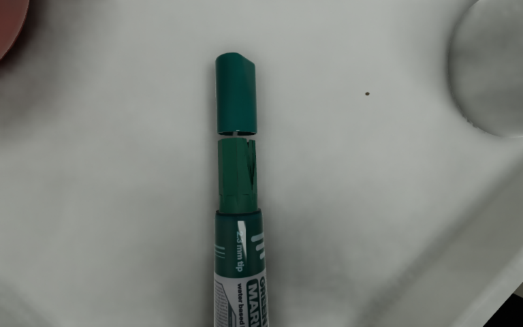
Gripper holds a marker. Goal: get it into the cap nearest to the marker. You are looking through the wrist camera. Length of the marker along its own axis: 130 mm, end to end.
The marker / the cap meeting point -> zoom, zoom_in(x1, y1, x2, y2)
zoom_in(140, 110, 320, 290)
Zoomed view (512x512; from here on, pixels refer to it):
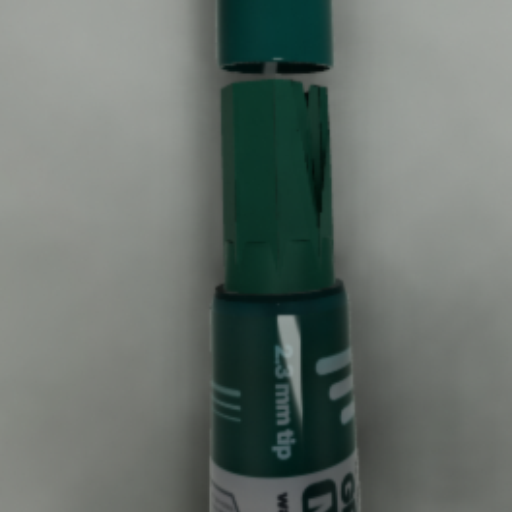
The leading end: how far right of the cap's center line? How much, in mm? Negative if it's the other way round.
-0.2
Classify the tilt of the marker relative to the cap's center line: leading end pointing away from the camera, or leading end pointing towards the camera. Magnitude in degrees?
Away, 5 degrees
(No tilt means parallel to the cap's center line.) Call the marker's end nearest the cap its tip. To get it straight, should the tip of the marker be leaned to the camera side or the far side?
Lean it 5° to the camera side.
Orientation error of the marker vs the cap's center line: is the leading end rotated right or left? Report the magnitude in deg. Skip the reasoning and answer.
0 degrees
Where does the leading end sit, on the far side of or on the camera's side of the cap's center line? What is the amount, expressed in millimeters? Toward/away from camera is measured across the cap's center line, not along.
Unclear from this view: somewhere between 10.0 mm to the camera's side and 2.0 mm to the far side. I'd look again from closer, or from another side.
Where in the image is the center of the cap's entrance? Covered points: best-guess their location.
(275, 68)
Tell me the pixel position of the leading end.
(274, 88)
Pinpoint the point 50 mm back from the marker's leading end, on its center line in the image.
(284, 436)
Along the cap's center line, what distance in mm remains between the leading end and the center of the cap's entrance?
3.4 mm
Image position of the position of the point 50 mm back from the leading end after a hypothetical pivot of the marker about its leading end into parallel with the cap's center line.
(281, 423)
